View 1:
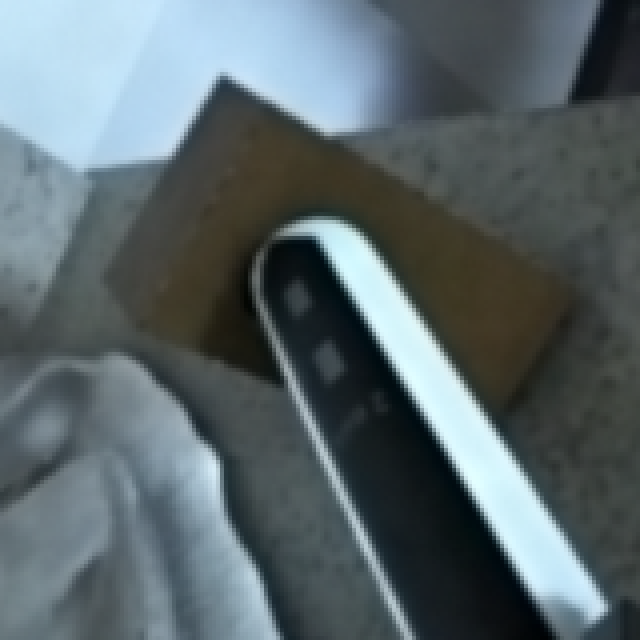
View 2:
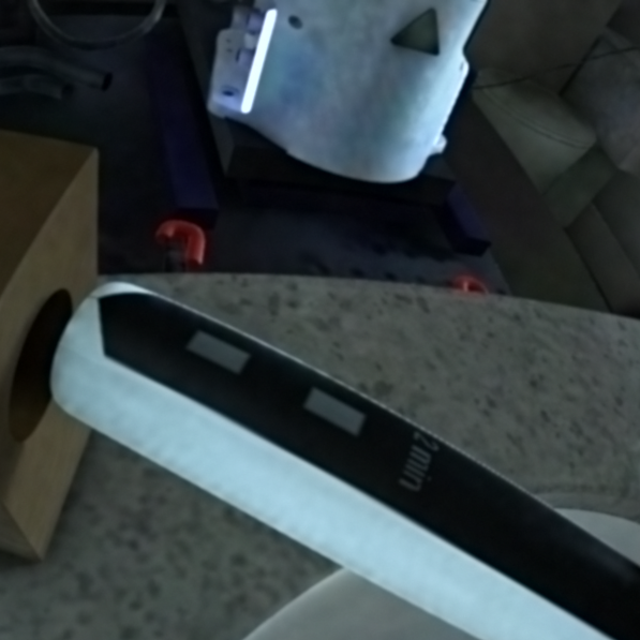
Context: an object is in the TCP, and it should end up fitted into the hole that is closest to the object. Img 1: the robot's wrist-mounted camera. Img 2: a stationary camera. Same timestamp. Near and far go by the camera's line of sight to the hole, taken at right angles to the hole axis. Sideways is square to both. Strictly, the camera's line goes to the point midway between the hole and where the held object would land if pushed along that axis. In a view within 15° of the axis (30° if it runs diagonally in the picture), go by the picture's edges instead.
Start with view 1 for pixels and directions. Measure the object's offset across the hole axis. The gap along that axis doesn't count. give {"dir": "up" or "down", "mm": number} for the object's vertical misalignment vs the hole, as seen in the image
{"dir": "up", "mm": 2}
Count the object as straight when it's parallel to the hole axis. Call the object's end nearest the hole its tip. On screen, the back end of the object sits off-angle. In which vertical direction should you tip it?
Up
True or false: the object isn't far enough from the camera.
True
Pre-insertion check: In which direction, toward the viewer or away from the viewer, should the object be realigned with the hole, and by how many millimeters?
Away from the viewer, 6 mm
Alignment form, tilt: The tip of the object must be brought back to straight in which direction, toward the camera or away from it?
The tip must be brought back 2° toward the camera.
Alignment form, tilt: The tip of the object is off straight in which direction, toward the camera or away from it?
The tip is off straight by 2° away from the camera.
